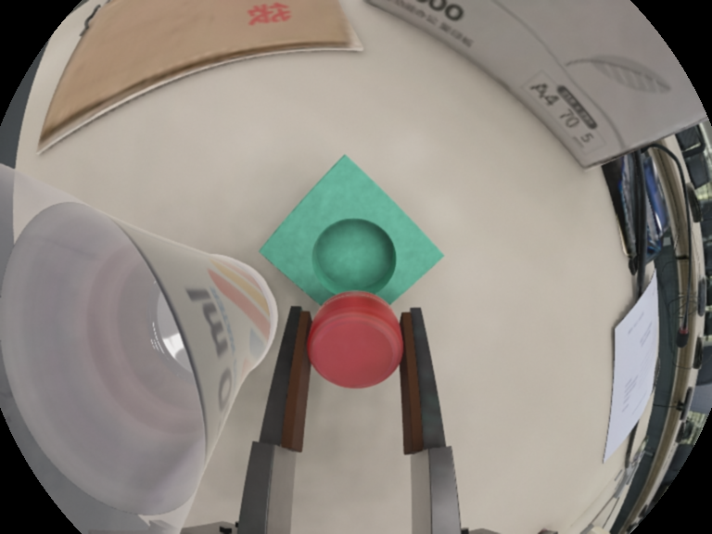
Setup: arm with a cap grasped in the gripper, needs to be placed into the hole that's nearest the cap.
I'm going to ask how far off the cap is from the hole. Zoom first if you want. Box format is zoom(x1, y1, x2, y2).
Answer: zoom(220, 190, 460, 430)
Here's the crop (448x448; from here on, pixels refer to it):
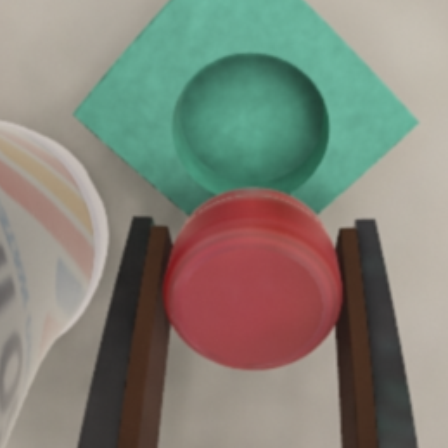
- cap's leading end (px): (254, 260)
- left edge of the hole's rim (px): (171, 127)
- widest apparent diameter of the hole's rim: 157 px
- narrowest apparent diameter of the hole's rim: 149 px
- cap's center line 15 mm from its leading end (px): (252, 300)
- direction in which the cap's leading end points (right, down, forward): [0.02, -0.26, 0.97]
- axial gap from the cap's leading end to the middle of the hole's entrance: 14.2 mm
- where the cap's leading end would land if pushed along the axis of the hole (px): (255, 225)
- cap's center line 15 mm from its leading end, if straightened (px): (252, 306)
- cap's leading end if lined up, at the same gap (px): (248, 156)
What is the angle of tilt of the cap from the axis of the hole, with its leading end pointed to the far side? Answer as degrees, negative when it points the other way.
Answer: 5
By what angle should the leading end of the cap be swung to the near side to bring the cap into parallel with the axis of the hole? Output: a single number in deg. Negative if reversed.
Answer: 5
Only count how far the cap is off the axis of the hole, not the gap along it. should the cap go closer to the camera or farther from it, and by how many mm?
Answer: closer to the camera, 22.5 mm
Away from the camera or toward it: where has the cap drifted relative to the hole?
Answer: Away from it
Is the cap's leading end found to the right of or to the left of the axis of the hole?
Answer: right
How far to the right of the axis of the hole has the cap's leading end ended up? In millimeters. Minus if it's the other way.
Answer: 2.1
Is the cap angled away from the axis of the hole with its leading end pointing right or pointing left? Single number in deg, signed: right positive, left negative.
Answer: 0
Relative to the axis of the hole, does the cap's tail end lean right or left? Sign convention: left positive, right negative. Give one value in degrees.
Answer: 0
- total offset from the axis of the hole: 22.6 mm
